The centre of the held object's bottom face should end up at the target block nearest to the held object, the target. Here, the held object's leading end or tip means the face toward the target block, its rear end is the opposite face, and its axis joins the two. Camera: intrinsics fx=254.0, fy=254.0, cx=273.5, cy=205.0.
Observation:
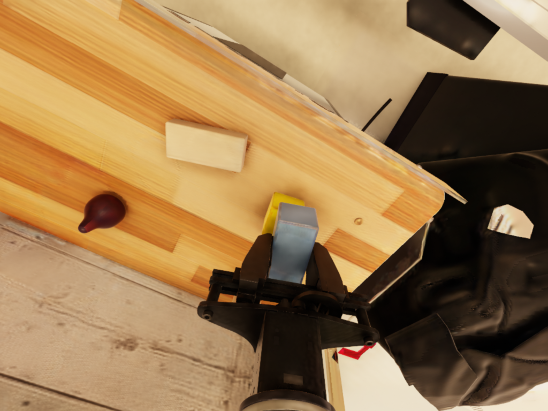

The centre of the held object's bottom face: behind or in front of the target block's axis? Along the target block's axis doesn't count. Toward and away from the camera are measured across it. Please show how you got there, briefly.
Leading end at [290, 235], target block at [282, 227]
Gap along the axis ≈ 3.6 mm
Pushed straight on, it lands at [290, 233]
Its miss has a component of 5.5 px away from the viewer
Scale that way ≈ 0.97 px/mm
Offset = 5.5 / 0.97 = 5.7 mm
Answer: Behind
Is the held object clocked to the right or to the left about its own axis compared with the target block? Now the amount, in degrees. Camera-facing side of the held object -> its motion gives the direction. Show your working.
Across its leading end, its midline runs from [272, 232] to [307, 238]
Matched to the target block, that would run from [273, 230] to [306, 240]
So it's rolled about 8° to the left
Answer: 8 deg left
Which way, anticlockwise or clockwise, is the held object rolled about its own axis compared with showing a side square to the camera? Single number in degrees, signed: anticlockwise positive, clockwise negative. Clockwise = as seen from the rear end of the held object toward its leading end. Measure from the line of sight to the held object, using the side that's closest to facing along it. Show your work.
Across its leading end, its midline runs from [272, 232] to [307, 238]
Square to the camera, that would run from [272, 235] to [307, 235]
So it's rolled about 12° clockwise
Answer: -12
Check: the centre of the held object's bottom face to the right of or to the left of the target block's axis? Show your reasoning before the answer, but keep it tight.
Leading end at [290, 235], target block at [282, 227]
Gap along the axis ≈ 3.6 mm
Pushed straight on, it lands at [290, 233]
Its miss has a component of 7.7 px to the right
Scale that way ≈ 1.19 px/mm
Offset = 7.7 / 1.19 = 6.5 mm
Answer: Right
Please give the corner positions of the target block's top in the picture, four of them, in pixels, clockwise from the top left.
[271, 206], [305, 217], [292, 245], [261, 235]
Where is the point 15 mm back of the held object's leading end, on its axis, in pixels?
[290, 246]
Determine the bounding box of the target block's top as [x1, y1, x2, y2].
[261, 206, 305, 245]
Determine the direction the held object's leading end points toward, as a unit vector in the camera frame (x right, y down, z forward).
[0.06, -0.48, 0.88]
